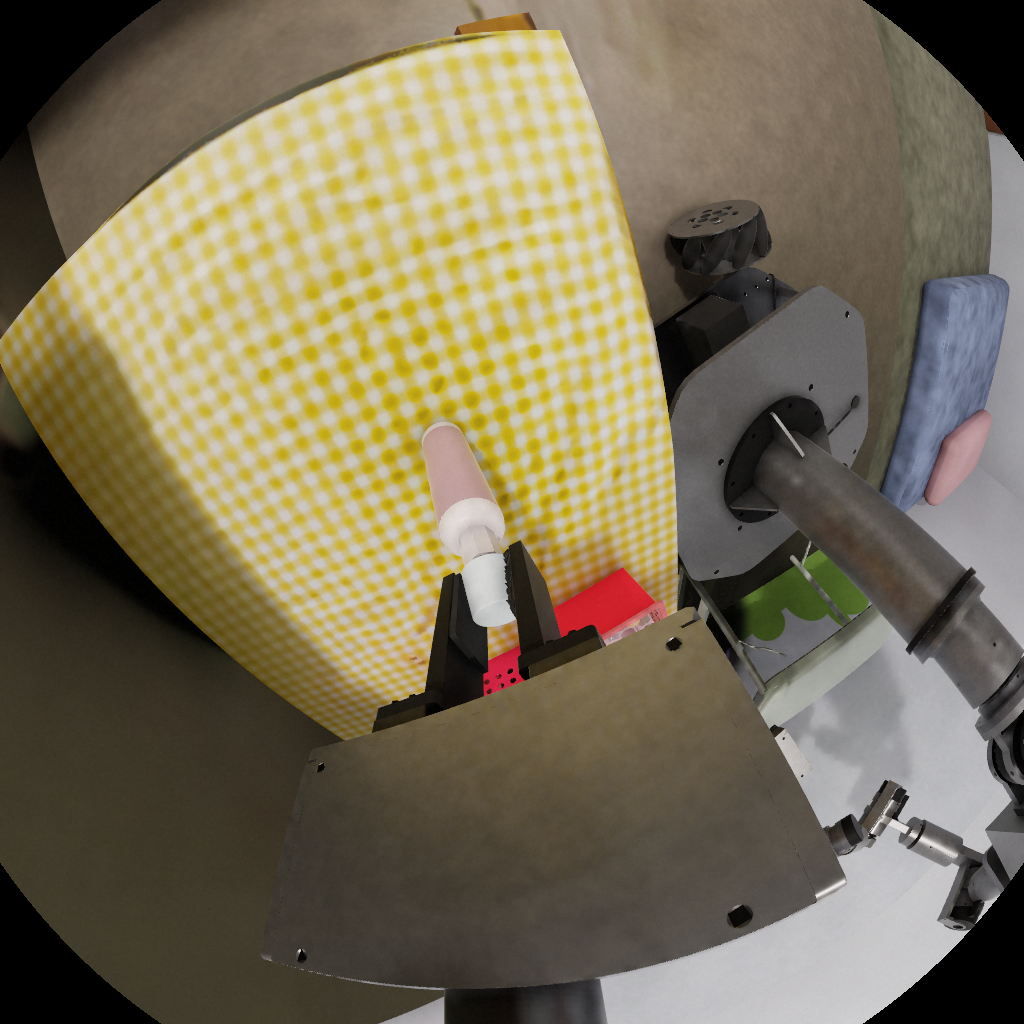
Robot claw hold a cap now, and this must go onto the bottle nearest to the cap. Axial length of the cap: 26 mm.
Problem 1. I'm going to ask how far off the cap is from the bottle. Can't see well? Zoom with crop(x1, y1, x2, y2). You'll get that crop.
crop(430, 520, 550, 640)
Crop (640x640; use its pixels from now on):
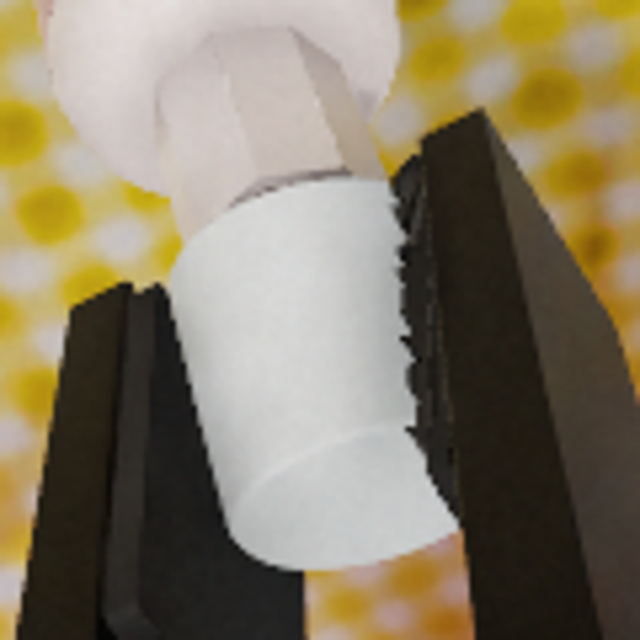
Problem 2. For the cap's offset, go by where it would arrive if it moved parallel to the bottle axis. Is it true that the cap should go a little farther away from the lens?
Yes
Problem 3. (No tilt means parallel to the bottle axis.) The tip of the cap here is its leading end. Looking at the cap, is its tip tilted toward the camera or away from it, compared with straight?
toward
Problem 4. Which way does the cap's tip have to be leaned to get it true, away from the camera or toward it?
Away
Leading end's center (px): (304, 260)
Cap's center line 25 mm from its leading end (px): (373, 494)
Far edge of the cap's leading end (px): (328, 326)
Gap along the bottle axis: 4.2 mm
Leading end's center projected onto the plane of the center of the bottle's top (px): (293, 229)
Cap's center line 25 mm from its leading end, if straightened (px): (373, 457)
